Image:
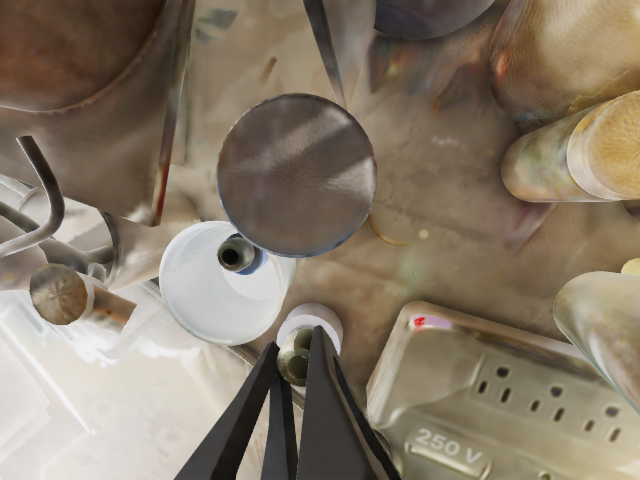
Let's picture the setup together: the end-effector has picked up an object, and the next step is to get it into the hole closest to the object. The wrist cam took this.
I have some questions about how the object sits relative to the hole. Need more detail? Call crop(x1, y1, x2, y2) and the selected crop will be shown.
crop(260, 240, 390, 370)
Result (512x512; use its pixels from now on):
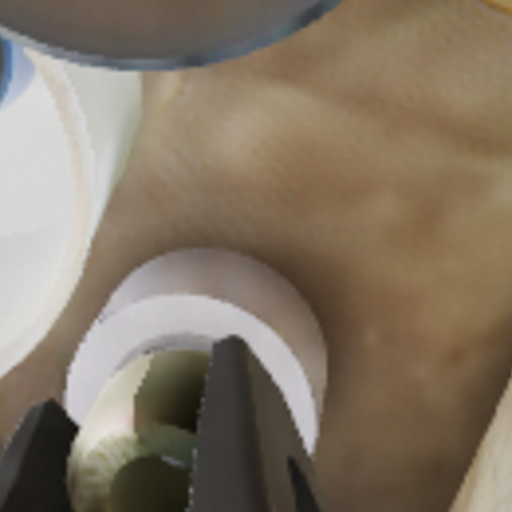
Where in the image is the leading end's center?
(185, 425)
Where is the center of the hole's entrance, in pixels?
(188, 414)
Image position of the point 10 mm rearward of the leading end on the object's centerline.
(170, 468)
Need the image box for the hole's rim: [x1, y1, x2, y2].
[113, 340, 266, 487]
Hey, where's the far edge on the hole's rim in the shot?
(163, 480)
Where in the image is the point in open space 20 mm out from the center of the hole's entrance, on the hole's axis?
(161, 485)
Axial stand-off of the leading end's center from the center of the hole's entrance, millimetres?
29 mm
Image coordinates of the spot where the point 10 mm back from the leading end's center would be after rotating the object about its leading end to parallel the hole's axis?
(169, 467)
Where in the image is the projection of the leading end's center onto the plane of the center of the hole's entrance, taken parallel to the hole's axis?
(222, 330)
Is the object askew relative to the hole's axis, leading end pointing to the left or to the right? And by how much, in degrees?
1° left
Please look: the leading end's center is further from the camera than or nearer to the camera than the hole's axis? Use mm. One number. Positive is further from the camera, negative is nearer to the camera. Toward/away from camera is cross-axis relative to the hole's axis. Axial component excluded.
-16
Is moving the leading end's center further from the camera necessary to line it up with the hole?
yes
